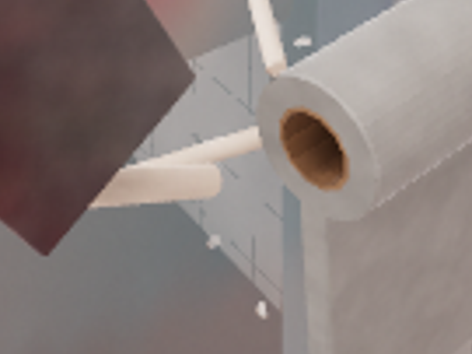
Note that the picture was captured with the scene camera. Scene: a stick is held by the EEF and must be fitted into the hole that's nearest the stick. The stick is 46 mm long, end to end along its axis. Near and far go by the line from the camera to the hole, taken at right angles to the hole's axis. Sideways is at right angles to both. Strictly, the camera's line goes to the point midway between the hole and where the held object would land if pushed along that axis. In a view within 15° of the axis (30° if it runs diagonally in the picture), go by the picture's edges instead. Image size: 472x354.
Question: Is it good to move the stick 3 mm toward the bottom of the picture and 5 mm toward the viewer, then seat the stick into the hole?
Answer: Not yet. Swing the stick's rear end 18 deg toward the bottom of the picture and 22 deg away from the viewer, pivoting on its leading end. Then make that move, and push it straight in.
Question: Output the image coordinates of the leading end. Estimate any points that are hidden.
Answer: [211, 180]
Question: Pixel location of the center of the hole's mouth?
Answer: [313, 149]
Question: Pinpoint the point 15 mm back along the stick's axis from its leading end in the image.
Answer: [123, 186]
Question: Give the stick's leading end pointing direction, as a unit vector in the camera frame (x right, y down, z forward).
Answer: [0.74, -0.01, 0.67]
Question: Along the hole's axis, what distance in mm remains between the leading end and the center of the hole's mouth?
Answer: 11 mm
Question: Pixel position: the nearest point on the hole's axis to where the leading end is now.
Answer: [246, 191]
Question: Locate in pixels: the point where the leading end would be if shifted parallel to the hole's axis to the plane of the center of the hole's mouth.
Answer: [277, 139]
